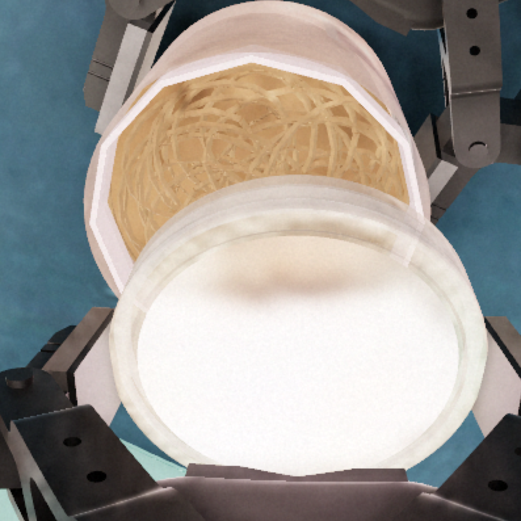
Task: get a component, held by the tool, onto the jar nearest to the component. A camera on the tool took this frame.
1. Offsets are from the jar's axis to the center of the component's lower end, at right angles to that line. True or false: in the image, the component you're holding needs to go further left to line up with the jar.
True
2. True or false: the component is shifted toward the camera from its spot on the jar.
False
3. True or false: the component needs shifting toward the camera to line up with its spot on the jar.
True
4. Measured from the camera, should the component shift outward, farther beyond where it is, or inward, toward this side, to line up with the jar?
Inward
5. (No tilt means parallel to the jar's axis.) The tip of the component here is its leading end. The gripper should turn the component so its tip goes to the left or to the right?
So the tip goes to the left.
